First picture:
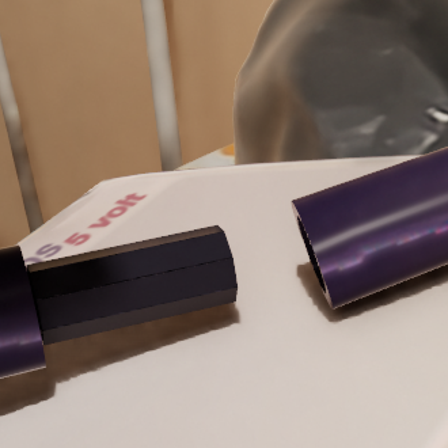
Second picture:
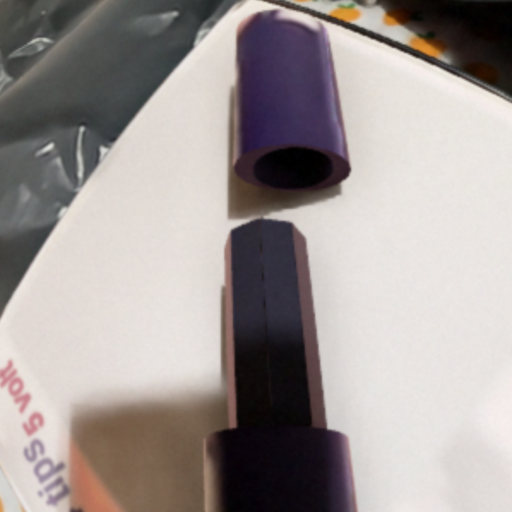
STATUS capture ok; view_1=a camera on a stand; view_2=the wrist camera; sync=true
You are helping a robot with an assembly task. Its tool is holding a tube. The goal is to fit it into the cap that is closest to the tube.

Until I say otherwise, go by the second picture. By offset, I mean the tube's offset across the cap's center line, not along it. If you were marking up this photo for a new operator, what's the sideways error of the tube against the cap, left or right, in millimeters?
Left, 5.5 mm
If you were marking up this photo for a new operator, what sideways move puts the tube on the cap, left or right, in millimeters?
Right, 5.5 mm
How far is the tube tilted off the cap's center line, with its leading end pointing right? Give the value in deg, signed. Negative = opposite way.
-2
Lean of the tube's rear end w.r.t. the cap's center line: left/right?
Right
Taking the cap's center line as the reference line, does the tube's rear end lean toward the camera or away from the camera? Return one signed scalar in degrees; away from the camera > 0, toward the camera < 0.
-12
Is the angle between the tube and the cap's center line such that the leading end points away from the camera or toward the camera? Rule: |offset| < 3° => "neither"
Away
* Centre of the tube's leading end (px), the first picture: (226, 263)
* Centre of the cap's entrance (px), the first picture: (311, 254)
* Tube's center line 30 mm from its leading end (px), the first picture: (53, 300)
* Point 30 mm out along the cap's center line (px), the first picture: (146, 314)
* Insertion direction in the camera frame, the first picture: [0.93, -0.34, 0.14]
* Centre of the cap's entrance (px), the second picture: (293, 169)
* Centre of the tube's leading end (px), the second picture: (264, 243)
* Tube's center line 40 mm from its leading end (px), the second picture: (281, 485)
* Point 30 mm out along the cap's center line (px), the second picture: (303, 332)
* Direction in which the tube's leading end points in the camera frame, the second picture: [-0.07, -0.90, 0.43]
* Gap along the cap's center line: 14.2 mm
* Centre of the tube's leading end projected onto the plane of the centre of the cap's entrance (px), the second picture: (262, 171)
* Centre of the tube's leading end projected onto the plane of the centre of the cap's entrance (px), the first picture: (303, 235)
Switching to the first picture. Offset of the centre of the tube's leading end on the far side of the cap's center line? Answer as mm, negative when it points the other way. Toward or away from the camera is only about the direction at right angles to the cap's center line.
4.2
